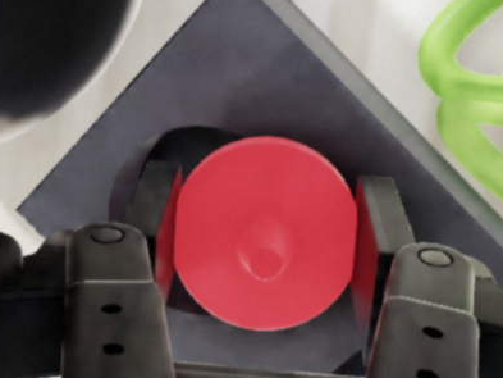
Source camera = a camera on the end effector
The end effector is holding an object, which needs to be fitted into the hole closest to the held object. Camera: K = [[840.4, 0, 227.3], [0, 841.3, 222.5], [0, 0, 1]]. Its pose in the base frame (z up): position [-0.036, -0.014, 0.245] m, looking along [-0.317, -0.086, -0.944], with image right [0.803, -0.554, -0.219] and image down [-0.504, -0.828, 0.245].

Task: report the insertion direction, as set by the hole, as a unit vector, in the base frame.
[0.00, 0.00, -1.00]
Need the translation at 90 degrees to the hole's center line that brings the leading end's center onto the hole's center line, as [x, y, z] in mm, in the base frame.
[-12.9, 8.1, 0.0]
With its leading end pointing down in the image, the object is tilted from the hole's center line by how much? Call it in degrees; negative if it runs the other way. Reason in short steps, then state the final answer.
Leading end at [264, 228]
30 mm back along its center line: [265, 260]
If it were straight, that would be at [235, 270]
The difference has a component of 11.5 px up in the image
At about 5.32 px/mm, that's 11.5 / 5.32 = 2.2 mm
Its rear end leans asin(2.2 / 30) = 4° that way, so its leading end points down in the image
Final answer: 4
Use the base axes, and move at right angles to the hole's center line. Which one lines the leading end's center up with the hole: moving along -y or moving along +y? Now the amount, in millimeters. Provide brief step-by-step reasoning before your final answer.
Move right ≈ -15.2 mm, along [0.82, -0.57, 0.00]
Move down in the image ≈ 0.6 mm, along [-0.57, -0.82, 0.00]
y: -15.2 × -0.57 + 0.6 × -0.82 = 8.2 mm
Final answer: 8.2 mm +y
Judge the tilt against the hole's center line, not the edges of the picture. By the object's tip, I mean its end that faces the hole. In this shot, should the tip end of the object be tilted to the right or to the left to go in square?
It should be tilted to the right.
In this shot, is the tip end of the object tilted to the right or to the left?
It's tilted to the left.
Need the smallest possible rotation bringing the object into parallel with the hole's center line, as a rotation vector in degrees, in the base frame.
[-2, -11, 0]
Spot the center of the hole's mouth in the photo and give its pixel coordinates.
[200, 223]
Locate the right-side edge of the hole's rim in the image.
[297, 228]
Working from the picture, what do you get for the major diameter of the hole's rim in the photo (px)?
195
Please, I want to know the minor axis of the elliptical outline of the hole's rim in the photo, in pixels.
182
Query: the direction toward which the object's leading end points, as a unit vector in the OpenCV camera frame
[0.04, -0.18, 0.98]
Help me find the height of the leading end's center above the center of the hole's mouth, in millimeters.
3.9
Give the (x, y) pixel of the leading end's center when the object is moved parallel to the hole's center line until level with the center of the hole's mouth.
[268, 224]
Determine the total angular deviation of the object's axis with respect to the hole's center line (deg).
11
